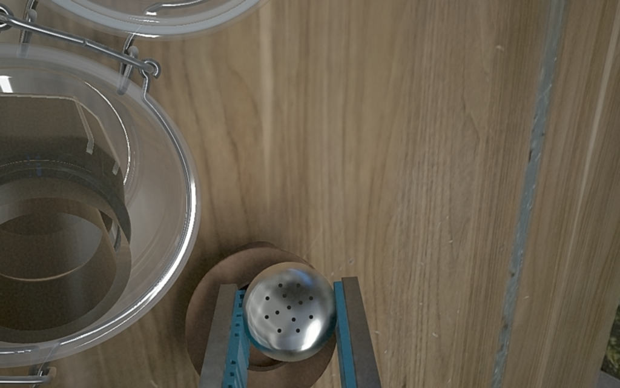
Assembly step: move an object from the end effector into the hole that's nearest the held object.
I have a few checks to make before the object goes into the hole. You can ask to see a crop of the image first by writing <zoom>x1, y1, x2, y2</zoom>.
<zoom>190, 148, 430, 388</zoom>
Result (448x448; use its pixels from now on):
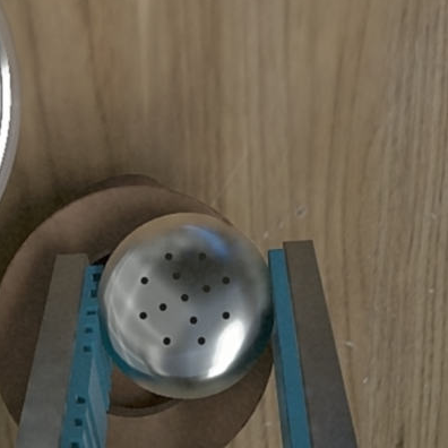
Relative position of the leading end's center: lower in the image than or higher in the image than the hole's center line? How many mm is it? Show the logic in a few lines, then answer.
Leading end at (189, 310), hole at (134, 328)
Gap along the axis ≈ 7.9 mm
Pushed straight in, it lands at (189, 309)
Its miss has a component of 18.5 px toward the top of the picture
Scale that way ≈ 4.89 px/mm
Offset = 18.5 / 4.89 = 3.8 mm
Answer: 3.8 mm higher
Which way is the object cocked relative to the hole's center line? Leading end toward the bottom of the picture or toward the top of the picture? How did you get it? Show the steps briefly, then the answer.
Leading end at (189, 310)
20 mm back along its center line: (185, 298)
If it were straight, that would be at (189, 313)
The difference has a component of 15.0 px toward the top of the picture
At about 5.75 px/mm, that's 15.0 / 5.75 = 2.6 mm
Its tail end leans asin(2.6 / 20) = 7° that way, so its leading end points toward the bottom of the picture
Answer: down
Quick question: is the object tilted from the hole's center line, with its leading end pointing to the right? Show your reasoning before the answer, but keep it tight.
Leading end at (189, 310)
20 mm back along its center line: (185, 298)
If it were straight, that would be at (189, 313)
The difference has a component of 4.3 px to the left
At about 5.55 px/mm, that's 4.3 / 5.55 = 0.8 mm
Its tail end leans asin(0.8 / 20) = 2° that way, so its leading end points to the right
Answer: yes
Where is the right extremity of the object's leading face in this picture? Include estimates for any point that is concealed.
(271, 310)
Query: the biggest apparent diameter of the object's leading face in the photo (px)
170
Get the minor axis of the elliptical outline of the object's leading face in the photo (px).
163
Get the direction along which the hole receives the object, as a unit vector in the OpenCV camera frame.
[-0.04, 0.25, 0.97]
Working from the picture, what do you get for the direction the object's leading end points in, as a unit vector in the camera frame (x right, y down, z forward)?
[0.00, 0.38, 0.93]
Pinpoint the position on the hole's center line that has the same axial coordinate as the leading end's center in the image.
(132, 330)
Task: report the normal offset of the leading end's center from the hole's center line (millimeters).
12.1
